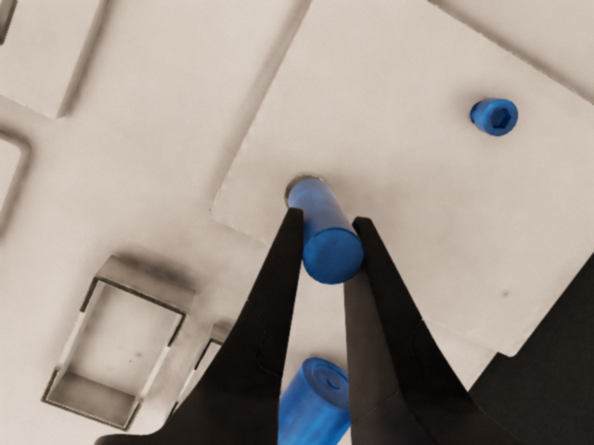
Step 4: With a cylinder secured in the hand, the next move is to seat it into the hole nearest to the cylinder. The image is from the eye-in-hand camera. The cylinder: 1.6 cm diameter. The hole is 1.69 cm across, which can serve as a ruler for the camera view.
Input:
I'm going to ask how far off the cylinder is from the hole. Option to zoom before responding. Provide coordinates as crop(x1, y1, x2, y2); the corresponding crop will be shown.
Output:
crop(240, 120, 400, 280)
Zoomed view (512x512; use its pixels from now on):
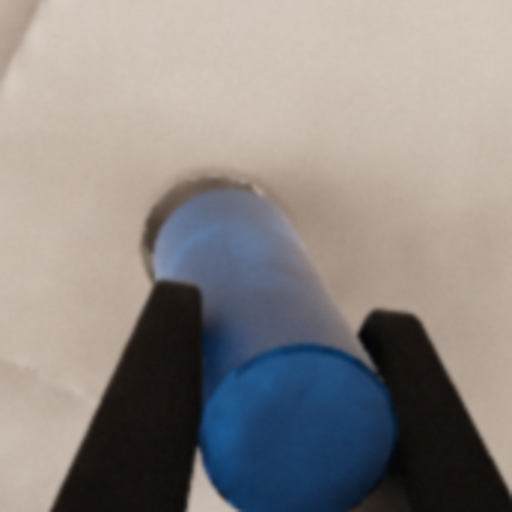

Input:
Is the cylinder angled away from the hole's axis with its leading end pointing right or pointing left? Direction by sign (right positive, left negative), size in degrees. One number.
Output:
-1.8

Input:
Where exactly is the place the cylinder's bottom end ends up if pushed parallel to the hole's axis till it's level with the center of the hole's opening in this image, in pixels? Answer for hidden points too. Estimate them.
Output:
(212, 213)

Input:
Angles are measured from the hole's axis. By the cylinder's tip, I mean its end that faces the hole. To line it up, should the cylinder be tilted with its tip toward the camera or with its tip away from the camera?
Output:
Tilt it 1.7° with its tip away from the camera.

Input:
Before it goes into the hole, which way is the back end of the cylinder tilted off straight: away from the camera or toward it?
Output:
The back end is tilted 1.7° away from the camera.

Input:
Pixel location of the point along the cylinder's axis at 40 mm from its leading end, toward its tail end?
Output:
(282, 397)

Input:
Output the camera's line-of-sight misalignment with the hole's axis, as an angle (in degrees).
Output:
16.4°

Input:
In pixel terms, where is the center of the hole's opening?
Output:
(213, 246)

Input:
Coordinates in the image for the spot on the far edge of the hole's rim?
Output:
(231, 310)

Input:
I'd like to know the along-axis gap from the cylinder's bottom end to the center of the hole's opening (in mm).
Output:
19 mm

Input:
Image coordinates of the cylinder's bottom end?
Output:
(225, 257)

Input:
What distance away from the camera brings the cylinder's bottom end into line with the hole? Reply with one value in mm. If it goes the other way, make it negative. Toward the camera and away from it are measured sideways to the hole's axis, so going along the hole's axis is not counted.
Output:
4

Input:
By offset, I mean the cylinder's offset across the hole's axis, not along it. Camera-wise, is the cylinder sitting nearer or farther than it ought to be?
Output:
nearer

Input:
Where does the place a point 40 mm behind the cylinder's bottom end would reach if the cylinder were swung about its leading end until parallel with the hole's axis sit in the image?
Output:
(264, 389)
